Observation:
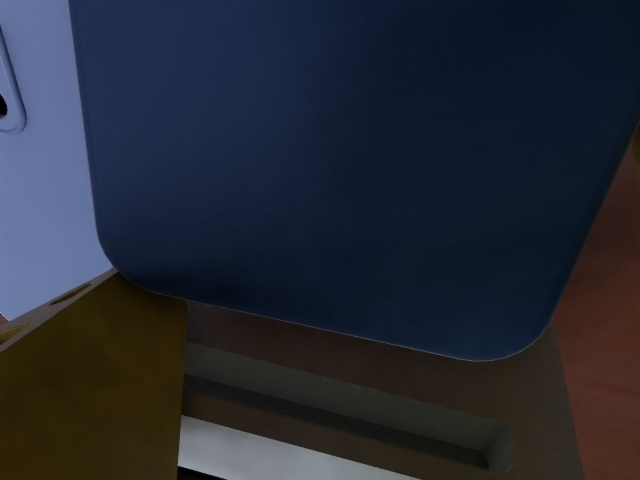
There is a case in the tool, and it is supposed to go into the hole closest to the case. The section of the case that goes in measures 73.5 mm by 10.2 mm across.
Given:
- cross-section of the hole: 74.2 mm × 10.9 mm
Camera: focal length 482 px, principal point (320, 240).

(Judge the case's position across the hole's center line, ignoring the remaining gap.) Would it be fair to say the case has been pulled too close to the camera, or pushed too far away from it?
pushed
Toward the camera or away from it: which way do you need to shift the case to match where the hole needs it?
Toward
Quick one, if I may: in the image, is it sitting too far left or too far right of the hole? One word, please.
left
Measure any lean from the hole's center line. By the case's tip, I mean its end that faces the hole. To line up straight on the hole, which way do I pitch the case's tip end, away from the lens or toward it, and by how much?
Away from the lens, 12°
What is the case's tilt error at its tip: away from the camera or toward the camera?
The tip is off by 12° toward the camera.
